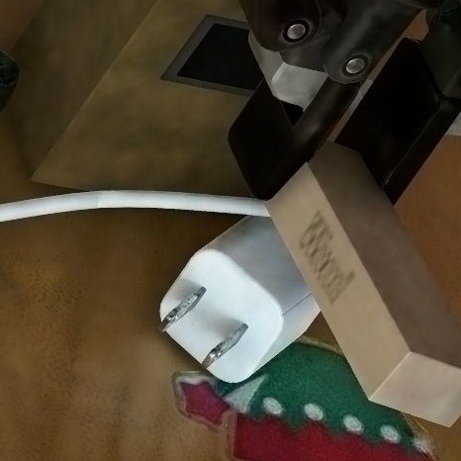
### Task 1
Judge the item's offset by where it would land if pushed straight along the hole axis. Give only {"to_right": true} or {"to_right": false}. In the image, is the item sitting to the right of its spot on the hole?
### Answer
{"to_right": true}

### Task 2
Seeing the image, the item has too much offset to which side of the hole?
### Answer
The right

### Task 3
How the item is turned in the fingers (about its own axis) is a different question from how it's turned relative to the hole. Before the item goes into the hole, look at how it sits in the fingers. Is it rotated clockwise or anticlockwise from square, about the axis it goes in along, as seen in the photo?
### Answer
It's rotated clockwise from square.

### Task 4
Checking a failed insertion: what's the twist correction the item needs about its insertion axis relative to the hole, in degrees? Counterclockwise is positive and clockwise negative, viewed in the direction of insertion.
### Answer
11.0°

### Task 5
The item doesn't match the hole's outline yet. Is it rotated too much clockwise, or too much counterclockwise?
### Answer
It's rotated too much clockwise.

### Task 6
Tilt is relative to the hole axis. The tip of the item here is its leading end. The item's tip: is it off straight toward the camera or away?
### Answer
Away, by 6.5°.

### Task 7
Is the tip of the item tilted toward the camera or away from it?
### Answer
away

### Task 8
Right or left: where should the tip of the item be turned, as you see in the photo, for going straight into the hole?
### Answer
right

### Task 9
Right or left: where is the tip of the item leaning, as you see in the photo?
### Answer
left

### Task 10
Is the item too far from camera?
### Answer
Yes

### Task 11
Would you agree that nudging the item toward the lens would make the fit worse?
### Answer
No
